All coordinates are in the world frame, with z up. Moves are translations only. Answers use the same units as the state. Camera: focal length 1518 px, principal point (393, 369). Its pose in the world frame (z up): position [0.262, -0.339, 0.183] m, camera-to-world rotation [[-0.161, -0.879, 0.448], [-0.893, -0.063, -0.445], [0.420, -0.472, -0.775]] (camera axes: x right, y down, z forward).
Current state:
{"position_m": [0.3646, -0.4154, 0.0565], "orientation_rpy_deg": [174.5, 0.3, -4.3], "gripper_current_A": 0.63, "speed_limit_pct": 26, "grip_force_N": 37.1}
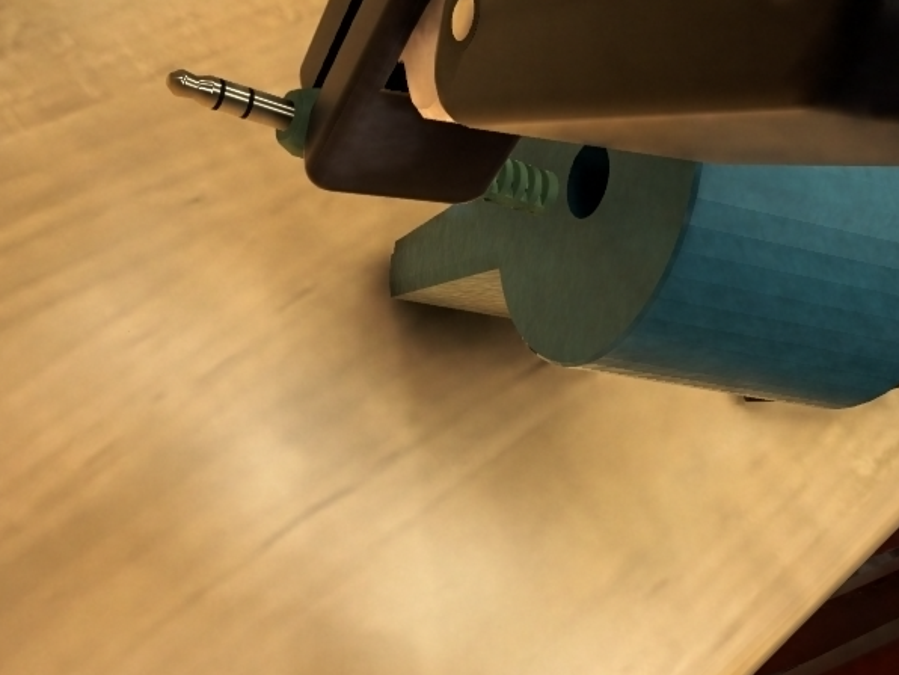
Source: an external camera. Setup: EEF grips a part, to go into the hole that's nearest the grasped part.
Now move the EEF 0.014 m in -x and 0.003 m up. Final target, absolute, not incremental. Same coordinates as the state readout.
[0.3506, -0.4154, 0.0595]

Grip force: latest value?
37.1 N
